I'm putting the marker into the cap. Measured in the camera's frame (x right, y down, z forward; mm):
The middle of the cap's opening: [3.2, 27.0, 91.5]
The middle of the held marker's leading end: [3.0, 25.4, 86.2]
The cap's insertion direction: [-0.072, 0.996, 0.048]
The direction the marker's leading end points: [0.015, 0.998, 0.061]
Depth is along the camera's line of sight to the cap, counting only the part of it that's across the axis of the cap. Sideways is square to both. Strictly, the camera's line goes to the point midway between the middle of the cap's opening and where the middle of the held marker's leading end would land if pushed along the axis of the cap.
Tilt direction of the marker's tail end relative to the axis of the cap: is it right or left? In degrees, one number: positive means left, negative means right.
5
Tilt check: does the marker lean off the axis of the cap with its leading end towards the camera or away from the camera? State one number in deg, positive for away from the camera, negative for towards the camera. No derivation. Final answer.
1
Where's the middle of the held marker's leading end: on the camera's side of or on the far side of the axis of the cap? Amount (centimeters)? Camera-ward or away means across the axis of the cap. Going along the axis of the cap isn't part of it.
0.52 cm to the camera's side
